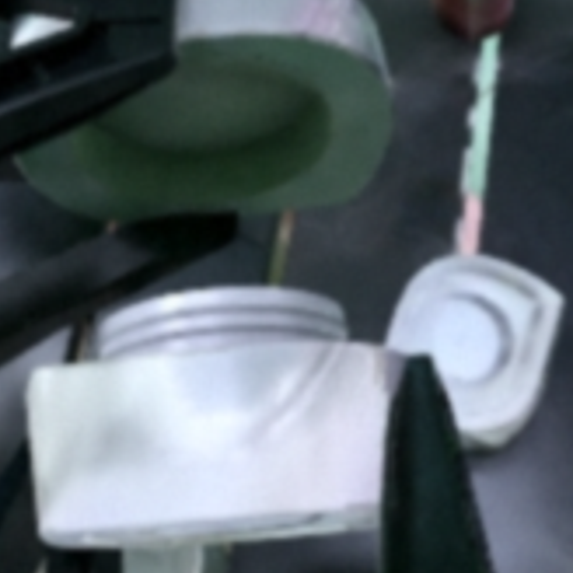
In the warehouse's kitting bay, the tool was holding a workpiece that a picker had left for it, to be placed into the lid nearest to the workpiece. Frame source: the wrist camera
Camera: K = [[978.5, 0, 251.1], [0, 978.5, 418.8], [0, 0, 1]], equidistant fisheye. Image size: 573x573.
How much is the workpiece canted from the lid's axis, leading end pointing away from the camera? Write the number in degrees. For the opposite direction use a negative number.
-5
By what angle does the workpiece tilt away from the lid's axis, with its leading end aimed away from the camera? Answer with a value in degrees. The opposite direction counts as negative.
-5
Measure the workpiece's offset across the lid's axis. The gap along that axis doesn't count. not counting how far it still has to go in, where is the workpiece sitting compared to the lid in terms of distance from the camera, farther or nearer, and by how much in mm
farther, 11.3 mm
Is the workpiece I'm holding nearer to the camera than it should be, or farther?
It's farther than it should be.
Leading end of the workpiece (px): (220, 326)
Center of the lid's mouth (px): (203, 142)
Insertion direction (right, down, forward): [-0.09, -0.96, 0.27]
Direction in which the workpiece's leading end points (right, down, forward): [-0.08, -0.98, 0.18]
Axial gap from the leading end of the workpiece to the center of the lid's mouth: 24.5 mm
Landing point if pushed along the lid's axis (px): (208, 180)
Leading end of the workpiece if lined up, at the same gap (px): (216, 296)
